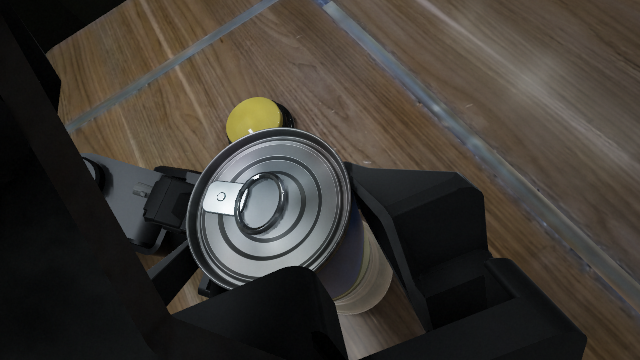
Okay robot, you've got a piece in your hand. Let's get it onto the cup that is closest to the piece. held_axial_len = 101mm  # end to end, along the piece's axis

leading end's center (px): [323, 251]
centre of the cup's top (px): [328, 255]
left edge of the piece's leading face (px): [278, 252]
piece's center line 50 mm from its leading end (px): [302, 233]
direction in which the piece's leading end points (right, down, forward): [0.23, 0.41, 0.88]
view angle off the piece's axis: 16 degrees

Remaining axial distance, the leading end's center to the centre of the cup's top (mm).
Unclear when looking along the axis: probably 2 to 24 mm. A look from the side would help.
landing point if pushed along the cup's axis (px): [325, 252]
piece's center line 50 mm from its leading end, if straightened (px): [304, 241]

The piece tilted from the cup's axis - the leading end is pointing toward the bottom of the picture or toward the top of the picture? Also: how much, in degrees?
down, 5 degrees

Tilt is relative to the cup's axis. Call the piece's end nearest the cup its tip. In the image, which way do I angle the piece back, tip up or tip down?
Tip up

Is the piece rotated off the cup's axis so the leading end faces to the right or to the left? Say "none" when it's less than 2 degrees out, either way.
none

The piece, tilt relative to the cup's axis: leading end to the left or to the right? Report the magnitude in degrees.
right, 1 degree
